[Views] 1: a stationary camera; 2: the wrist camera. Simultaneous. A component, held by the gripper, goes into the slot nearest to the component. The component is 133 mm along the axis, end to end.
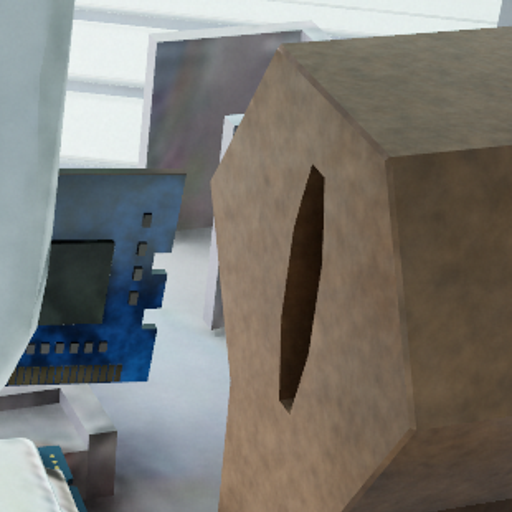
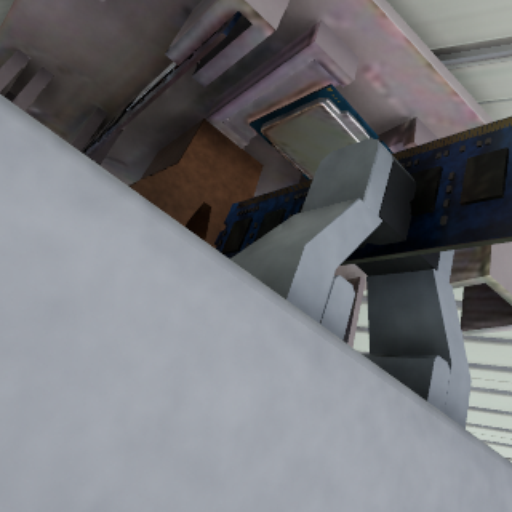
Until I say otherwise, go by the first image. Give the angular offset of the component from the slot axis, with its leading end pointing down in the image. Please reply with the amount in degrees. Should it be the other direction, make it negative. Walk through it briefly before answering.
Leading end at (164,278)
10 mm back along its center line: (89,279)
If it were straight, that would be at (89,287)
The difference has a component of 7.8 px up in the image
At about 8.09 px/mm, that's 7.8 / 8.09 = 1.0 mm
Its rear end leans asin(1.0 / 10) = 6° that way, so its leading end points down in the image
Answer: 6
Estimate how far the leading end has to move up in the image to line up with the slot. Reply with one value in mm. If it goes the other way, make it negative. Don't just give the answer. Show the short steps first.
Leading end at (164,278), slot at (300,293)
Gap along the axis ≈ 19.5 mm
Pushed straight in, it lands at (305,261)
Its miss has a component of 30.9 px up in the image
Scale that way ≈ 7.73 px/mm
Offset = 30.9 / 7.73 = 4.0 mm
Answer: -4.0
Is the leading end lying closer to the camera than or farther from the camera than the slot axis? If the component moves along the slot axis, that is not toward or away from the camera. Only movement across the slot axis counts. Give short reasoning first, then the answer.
The first image: leading end at (164,278), slot at (300,293)
The second image: leading end at (216,242), slot at (190,244)
Let g be the gap along the axis, d the offset away from the first image's camera, and s the offset downward in the first image
s ≈ -4.0 mm
In the first image it looks 16.7 mm out along the axis: 0.91 g + 0.41 d = 16.7
In the second image it looks 7.9 mm out along the axis: 0.57 g + 0.78 d + 0.27 s = 7.9
Solving: g = 19.6 mm, d = -2.8 mm
Answer: closer
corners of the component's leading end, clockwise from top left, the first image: (182,170), (186,175), (147,380), (144,374)
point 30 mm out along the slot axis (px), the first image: (83,320)
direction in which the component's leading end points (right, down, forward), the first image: [0.94, -0.03, 0.34]
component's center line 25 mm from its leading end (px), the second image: (267,230)
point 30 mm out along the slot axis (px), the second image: (241,222)
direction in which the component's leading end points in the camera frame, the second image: [-0.66, 0.21, 0.72]
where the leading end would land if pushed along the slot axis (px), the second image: (184,255)
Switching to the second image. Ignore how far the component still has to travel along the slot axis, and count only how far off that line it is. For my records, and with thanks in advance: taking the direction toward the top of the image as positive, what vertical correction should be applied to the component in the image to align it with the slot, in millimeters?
+3.0 mm
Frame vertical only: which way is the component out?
Toward the bottom
